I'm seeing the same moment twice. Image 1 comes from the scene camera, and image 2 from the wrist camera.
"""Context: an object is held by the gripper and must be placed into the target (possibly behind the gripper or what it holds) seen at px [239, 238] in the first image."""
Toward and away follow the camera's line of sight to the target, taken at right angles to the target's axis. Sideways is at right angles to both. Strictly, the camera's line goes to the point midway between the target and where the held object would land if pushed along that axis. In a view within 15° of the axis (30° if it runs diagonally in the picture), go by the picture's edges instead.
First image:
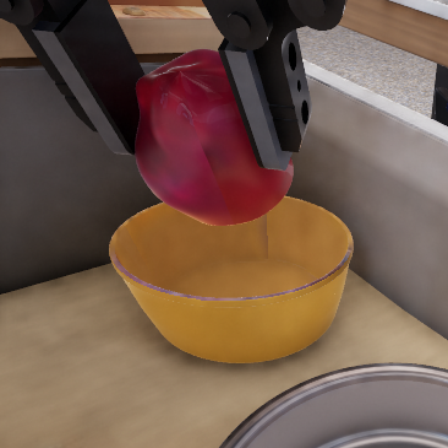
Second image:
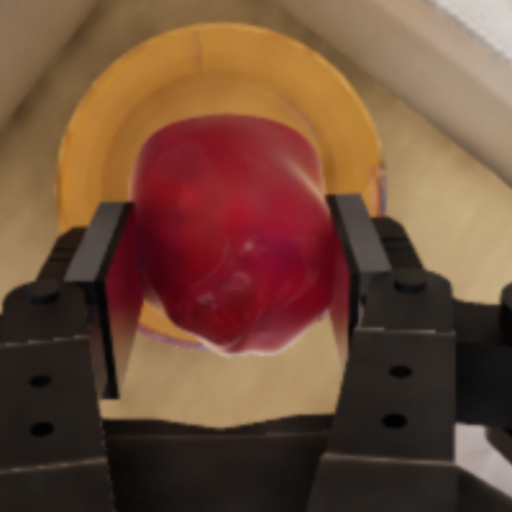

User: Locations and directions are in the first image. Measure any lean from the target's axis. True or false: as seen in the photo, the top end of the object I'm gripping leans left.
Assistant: True
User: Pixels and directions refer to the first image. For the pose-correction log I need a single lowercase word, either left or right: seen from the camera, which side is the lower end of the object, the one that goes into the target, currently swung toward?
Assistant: right
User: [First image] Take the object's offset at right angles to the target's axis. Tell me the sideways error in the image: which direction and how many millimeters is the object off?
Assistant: Left, 1.0 mm
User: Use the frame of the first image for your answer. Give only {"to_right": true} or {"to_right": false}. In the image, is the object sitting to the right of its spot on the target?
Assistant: {"to_right": false}
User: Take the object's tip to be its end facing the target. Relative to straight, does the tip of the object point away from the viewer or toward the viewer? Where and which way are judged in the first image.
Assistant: away
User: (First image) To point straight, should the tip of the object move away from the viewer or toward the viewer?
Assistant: toward
